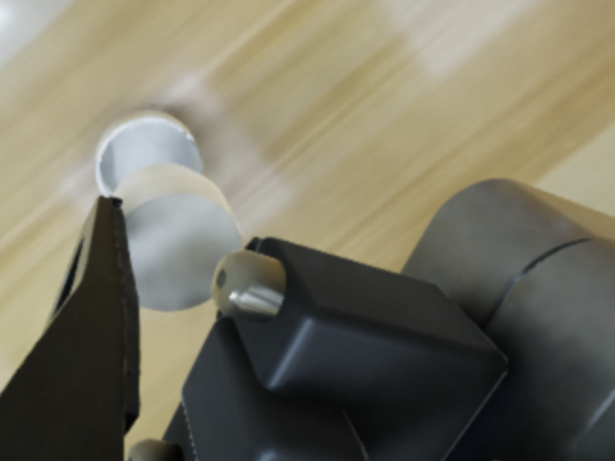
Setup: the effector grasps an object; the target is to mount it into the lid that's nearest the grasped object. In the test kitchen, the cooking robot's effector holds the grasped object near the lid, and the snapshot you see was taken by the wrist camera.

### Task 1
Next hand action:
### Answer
Swing the object's rear end 5° to the near side, pivoting on its leading end. Shift the object 2.7 mm to the near side. Then guide it straight in.
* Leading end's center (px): (161, 211)
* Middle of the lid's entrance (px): (149, 169)
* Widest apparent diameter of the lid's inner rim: 99 px
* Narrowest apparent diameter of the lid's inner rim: 93 px
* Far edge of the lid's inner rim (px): (163, 213)
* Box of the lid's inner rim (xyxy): [99, 121, 198, 215]
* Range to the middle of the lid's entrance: 20.1 cm
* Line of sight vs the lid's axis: 20°
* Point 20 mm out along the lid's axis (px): (156, 192)
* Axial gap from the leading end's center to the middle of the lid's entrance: 27.6 mm
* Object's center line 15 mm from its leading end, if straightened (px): (168, 233)
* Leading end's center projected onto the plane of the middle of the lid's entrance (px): (151, 177)
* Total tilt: 5°
